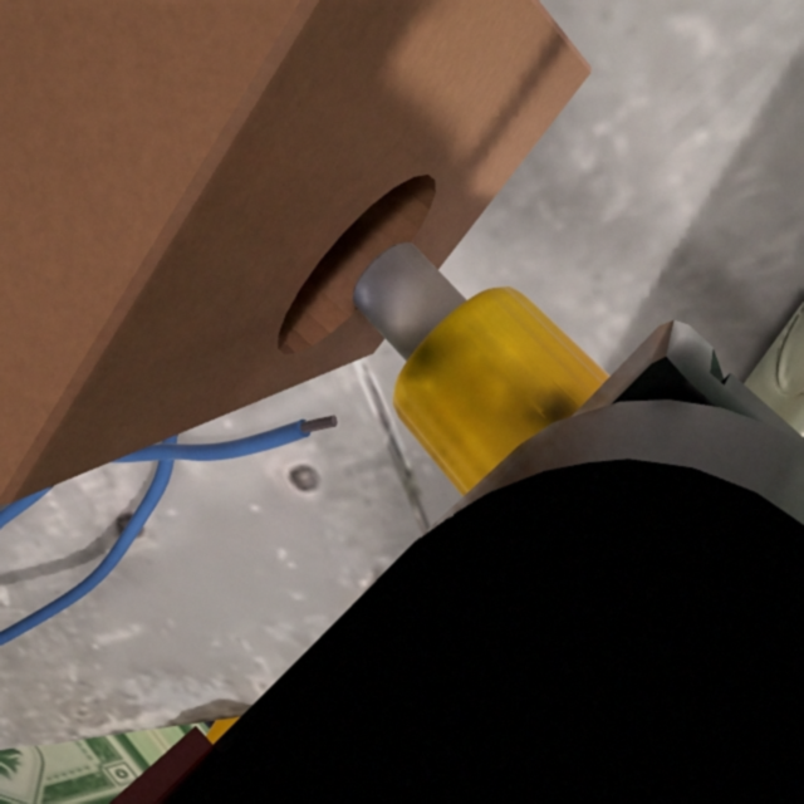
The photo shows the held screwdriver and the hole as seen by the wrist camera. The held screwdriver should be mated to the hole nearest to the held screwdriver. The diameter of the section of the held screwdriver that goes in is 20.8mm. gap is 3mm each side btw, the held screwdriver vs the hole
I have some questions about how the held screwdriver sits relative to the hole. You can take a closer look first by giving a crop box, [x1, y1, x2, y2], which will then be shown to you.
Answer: [80, 80, 570, 570]
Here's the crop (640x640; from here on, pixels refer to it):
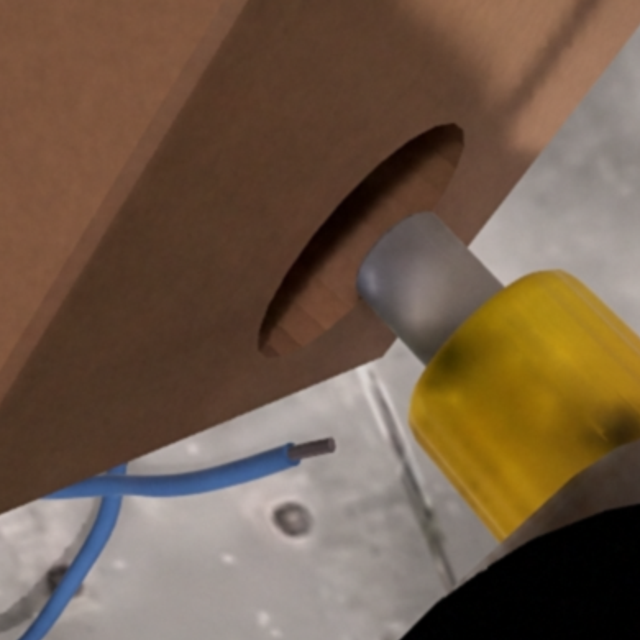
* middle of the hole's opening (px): (363, 245)
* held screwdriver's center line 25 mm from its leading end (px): (578, 446)
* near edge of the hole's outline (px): (328, 216)
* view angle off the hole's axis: 75 degrees
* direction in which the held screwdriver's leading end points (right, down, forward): [-0.65, -0.72, 0.25]
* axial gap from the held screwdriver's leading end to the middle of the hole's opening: 0.001 m
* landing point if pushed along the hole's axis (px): (380, 239)
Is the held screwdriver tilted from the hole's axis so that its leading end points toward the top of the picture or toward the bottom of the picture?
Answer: up
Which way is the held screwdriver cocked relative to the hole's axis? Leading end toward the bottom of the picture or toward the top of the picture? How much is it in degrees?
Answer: up, 5 degrees
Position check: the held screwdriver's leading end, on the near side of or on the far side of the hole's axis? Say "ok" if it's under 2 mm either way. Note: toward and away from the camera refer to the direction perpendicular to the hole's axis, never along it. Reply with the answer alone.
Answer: far side
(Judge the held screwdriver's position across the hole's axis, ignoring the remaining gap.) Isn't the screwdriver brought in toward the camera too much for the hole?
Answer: No
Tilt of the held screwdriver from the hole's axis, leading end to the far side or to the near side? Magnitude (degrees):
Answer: far side, 8 degrees
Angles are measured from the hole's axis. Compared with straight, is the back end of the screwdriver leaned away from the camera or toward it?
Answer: Toward the camera
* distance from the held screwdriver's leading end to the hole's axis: 0.003 m
